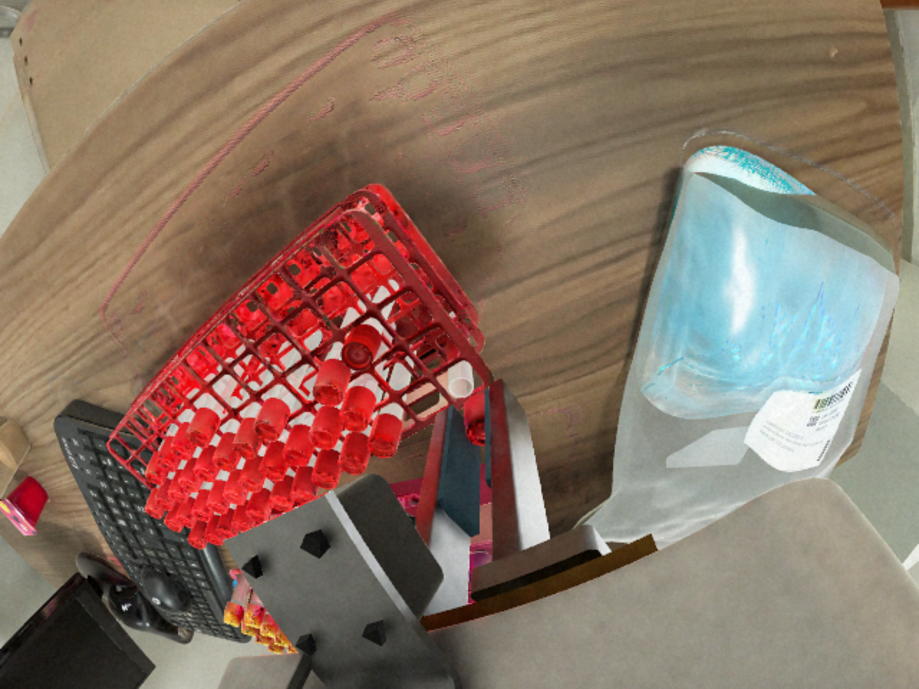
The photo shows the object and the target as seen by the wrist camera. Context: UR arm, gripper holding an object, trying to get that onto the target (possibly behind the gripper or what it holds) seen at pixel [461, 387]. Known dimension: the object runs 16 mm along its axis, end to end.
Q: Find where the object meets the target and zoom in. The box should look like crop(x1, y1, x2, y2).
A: crop(420, 330, 570, 480)
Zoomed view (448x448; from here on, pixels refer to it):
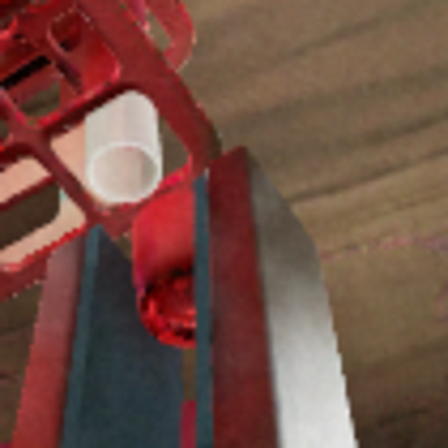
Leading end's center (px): (183, 231)
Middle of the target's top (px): (124, 173)
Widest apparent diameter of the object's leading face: 104 px
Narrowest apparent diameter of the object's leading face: 81 px
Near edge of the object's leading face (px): (179, 189)
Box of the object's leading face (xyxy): [131, 189, 235, 271]
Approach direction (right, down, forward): [-0.04, -0.48, 0.88]
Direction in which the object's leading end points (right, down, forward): [-0.03, -0.51, 0.86]
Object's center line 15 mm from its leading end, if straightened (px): (192, 301)
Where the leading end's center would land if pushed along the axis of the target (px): (176, 177)
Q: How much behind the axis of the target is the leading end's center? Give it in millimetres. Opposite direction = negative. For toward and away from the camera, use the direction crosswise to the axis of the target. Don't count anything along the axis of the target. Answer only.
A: 2
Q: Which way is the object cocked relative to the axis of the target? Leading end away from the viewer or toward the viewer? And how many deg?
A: Toward, 2 degrees
